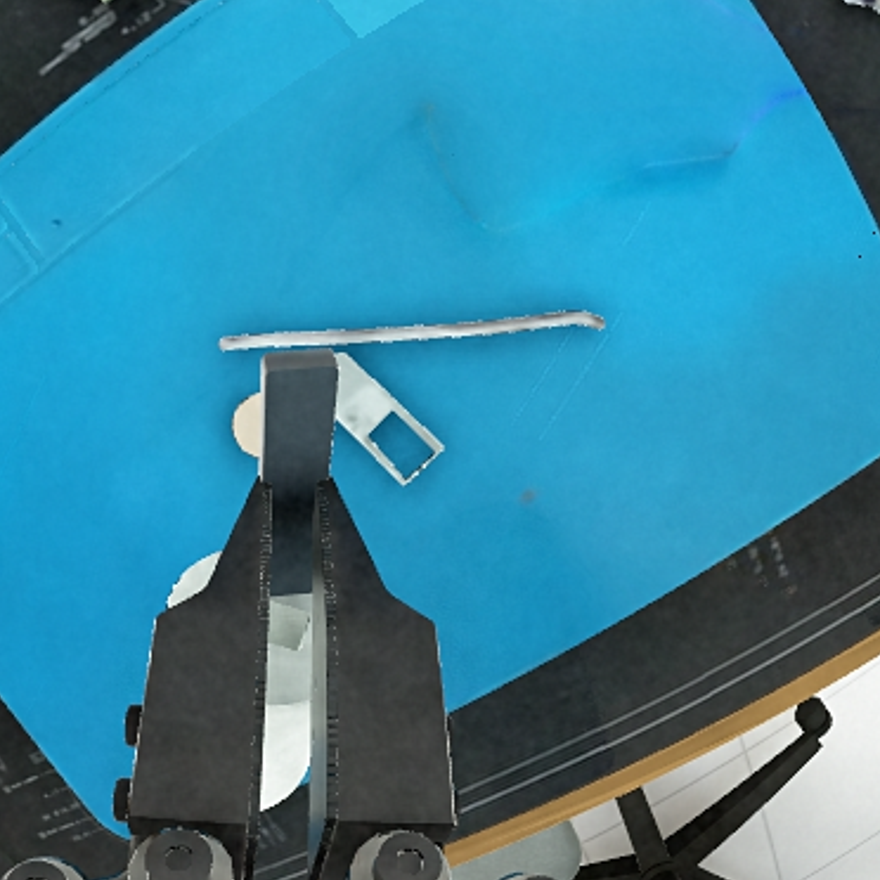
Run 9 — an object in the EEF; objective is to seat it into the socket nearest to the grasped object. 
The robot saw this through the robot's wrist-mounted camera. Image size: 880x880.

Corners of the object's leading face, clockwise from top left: (254, 579), (312, 575), (316, 594), (257, 599)
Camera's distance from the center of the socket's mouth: 14.6 cm
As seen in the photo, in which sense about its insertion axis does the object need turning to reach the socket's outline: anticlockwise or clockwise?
clockwise
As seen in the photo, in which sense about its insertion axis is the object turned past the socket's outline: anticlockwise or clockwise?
anticlockwise
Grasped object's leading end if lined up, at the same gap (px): (270, 599)
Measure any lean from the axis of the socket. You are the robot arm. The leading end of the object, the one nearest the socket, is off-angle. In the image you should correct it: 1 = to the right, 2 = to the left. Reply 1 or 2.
2
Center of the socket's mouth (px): (265, 620)
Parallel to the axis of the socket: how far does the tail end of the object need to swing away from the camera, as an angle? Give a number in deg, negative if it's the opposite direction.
3
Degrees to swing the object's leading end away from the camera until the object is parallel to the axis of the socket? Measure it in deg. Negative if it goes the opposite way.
-3
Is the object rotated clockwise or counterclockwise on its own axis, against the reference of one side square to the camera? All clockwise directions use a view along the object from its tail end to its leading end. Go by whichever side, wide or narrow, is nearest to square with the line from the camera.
Counterclockwise
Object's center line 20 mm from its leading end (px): (290, 509)
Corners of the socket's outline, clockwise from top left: (231, 589), (311, 612), (300, 652), (217, 627)
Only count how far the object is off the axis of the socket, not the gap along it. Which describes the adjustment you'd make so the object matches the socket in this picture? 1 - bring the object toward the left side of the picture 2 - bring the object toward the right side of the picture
1
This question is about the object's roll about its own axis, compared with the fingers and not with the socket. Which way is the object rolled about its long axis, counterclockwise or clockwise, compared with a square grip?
Counterclockwise
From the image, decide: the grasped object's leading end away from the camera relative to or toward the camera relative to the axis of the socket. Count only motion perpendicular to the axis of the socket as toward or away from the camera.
Away
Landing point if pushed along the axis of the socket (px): (279, 607)
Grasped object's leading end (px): (285, 587)
